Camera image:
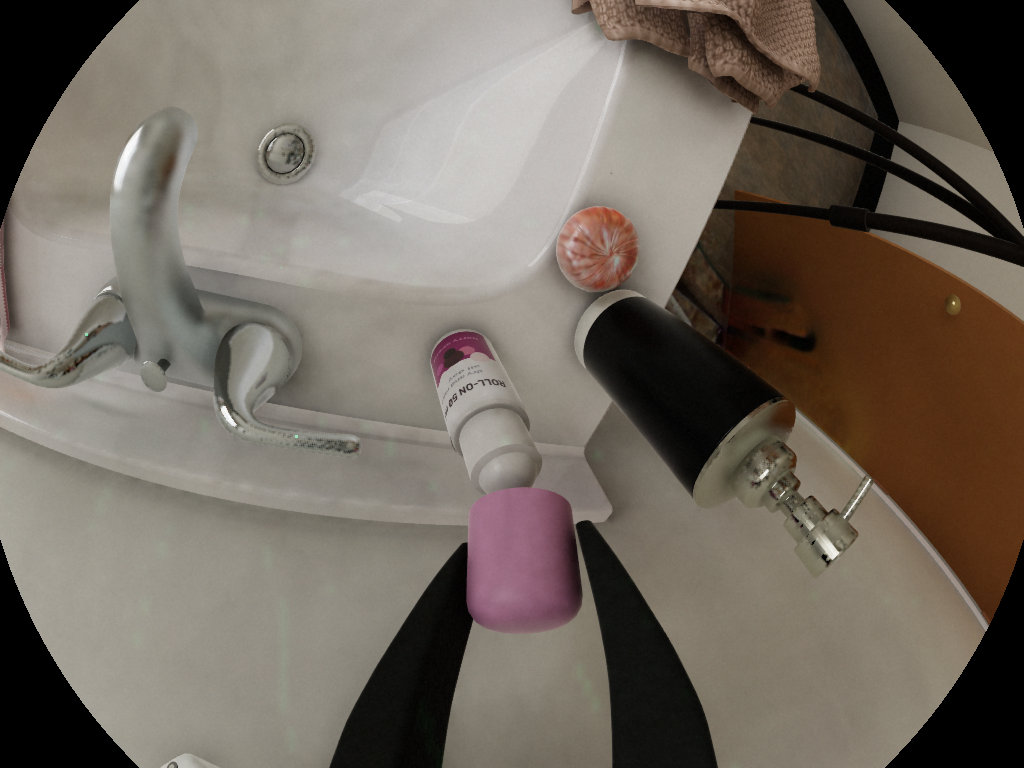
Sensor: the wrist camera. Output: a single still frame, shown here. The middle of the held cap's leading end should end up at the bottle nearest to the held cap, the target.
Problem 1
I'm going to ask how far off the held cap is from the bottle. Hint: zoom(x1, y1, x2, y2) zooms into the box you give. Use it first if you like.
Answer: zoom(460, 430, 650, 620)
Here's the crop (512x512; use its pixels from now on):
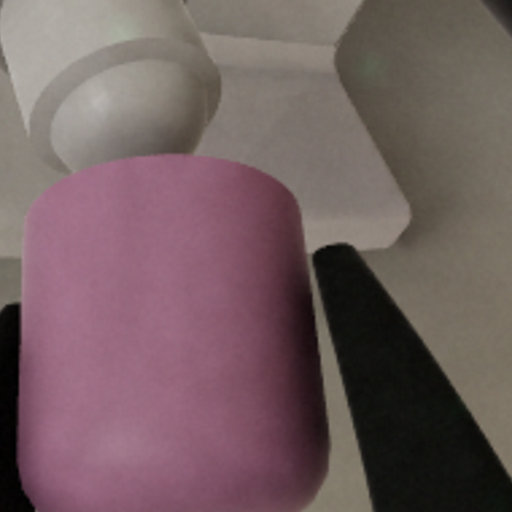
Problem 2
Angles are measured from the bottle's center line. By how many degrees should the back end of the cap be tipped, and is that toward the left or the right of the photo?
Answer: 16°, toward the right.
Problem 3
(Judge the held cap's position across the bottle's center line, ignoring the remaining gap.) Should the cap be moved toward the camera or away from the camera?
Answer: away from the camera
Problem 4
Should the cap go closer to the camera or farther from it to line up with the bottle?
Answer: Farther
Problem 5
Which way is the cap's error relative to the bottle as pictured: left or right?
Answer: Left
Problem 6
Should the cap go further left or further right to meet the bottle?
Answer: right
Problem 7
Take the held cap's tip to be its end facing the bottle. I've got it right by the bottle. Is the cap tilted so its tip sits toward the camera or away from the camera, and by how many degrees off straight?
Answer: Tip toward the camera, 2°
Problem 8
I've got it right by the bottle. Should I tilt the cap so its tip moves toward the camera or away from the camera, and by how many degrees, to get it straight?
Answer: Tip away from the camera, 2°
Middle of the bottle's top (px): (150, 168)
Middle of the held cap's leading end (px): (162, 229)
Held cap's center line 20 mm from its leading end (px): (169, 367)
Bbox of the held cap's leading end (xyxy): [24, 152, 300, 290]
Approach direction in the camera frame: [-0.30, -0.54, 0.79]
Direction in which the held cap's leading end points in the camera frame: [-0.03, -0.64, 0.77]
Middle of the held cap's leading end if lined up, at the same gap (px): (178, 236)
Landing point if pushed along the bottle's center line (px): (135, 161)
